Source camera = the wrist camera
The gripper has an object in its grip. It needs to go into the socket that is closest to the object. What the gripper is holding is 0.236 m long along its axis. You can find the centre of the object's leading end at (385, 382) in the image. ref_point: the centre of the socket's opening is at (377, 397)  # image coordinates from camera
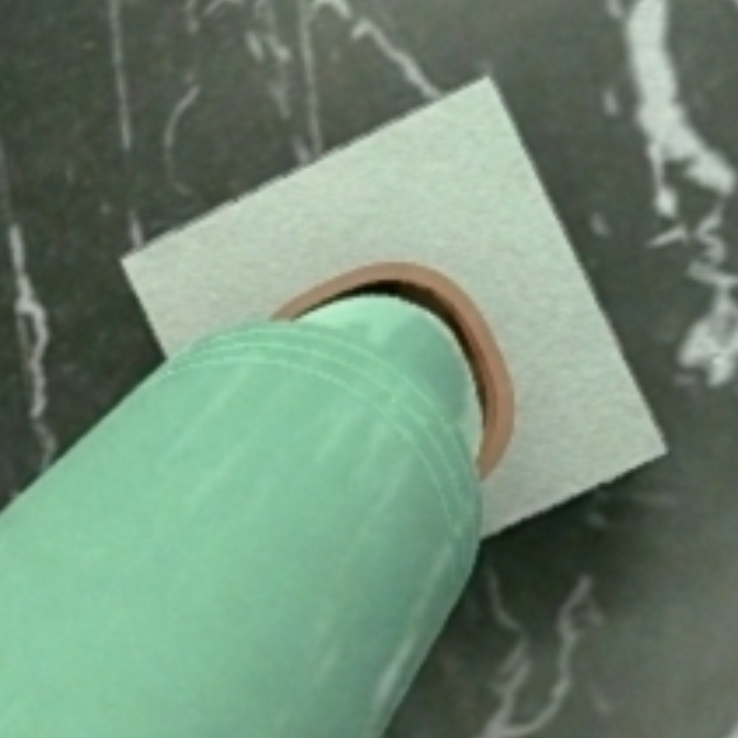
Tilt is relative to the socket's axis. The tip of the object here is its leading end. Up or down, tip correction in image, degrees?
Down 15°

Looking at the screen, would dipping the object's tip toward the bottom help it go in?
Yes

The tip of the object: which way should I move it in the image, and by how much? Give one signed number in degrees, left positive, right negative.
14°

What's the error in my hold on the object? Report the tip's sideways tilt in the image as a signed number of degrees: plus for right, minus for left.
14°

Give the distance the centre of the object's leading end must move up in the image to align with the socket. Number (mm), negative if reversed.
-1.9

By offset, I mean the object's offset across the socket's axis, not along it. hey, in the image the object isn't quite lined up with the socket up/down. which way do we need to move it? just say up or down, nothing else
down

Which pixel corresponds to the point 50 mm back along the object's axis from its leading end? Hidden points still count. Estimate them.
(247, 556)

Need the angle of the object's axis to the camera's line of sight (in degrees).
20°

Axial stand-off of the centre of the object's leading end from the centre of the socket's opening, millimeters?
Unclear from nearly end-on: probably 0 to 18 mm. A look from the side would help.

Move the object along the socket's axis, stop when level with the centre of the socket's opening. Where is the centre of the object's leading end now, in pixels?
(379, 378)
